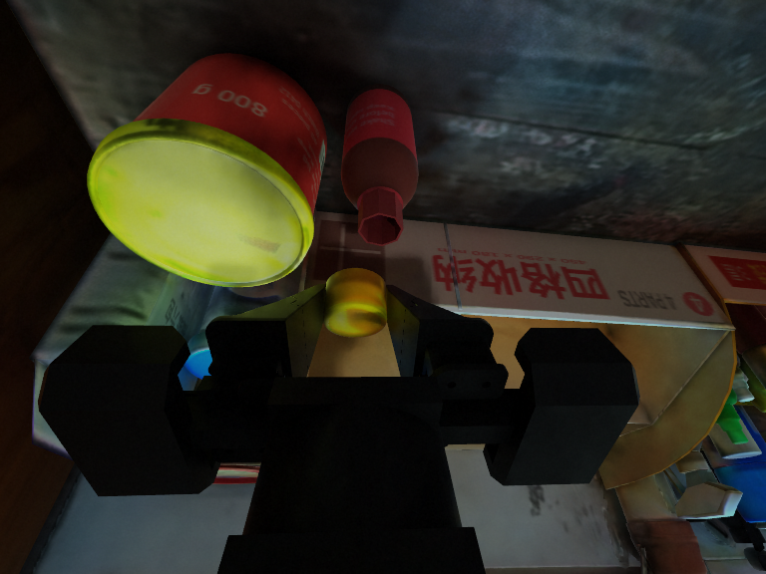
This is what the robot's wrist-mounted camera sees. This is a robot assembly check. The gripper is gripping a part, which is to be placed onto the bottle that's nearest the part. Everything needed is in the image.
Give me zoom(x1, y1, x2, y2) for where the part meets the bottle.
zoom(260, 170, 430, 340)
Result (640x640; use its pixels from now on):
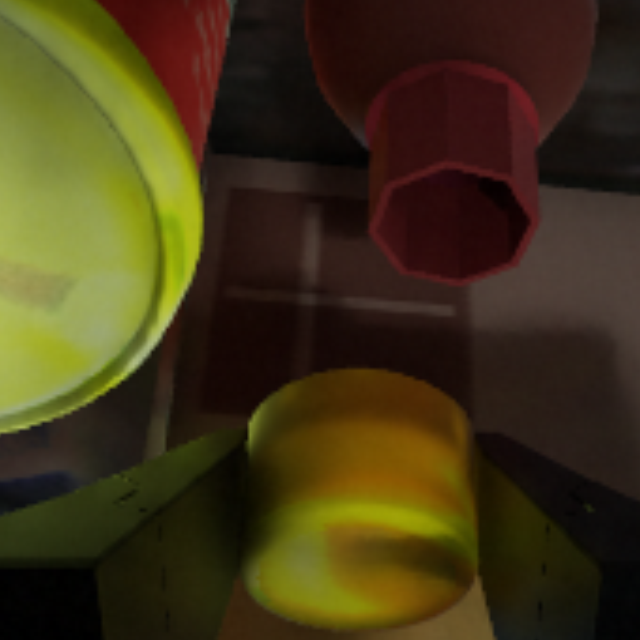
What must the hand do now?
Shift the part 14 mm right and 7 mm toward the camera. Then push it straight on.
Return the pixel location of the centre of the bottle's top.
(453, 226)
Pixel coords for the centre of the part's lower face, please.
(362, 431)
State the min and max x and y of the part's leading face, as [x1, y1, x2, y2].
[254, 361, 469, 492]
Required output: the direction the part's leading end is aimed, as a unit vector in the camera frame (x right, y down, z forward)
[-0.02, -0.80, 0.60]
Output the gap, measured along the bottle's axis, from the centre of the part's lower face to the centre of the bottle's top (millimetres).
38
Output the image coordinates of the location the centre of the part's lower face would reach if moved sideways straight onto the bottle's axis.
(456, 404)
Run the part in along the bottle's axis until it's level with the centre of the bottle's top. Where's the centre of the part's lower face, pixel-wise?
(369, 254)
